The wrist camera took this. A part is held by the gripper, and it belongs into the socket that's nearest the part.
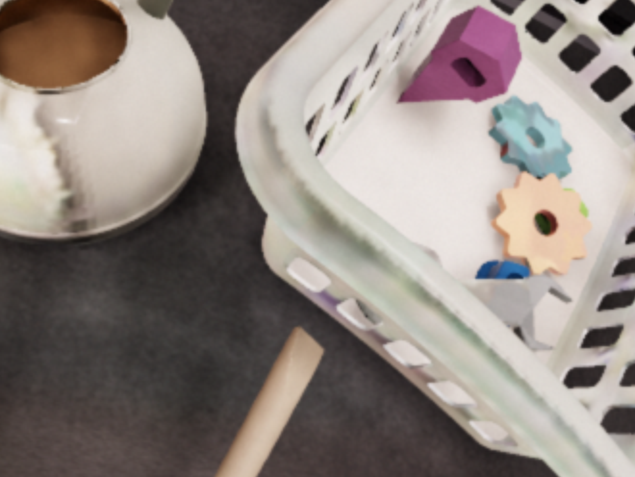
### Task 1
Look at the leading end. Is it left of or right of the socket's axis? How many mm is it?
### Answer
4.1 mm left
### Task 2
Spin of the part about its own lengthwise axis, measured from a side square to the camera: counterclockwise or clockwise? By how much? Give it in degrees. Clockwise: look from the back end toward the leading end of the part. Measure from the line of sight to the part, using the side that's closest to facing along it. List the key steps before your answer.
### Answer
Across its leading end, its midline runs from [297, 325] to [322, 349]
Square to the camera, that would run from [292, 328] to [327, 347]
So it's rolled about 33° clockwise
Answer: 33° clockwise
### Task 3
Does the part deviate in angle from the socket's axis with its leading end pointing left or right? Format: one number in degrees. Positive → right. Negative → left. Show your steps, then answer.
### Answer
Leading end at [310, 337]
50 mm back along its center line: [243, 463]
If it were straight, that would be at [236, 462]
The difference has a component of 5.8 px right
At about 3.11 px/mm, that's 5.8 / 3.11 = 1.9 mm
Its back end leans asin(1.9 / 50) = 2° that way, so its leading end points left
Answer: -2
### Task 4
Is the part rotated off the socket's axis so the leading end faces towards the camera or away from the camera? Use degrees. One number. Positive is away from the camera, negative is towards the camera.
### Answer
5
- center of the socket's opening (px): [468, 72]
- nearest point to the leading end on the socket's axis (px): [318, 347]
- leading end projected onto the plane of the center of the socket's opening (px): [462, 63]
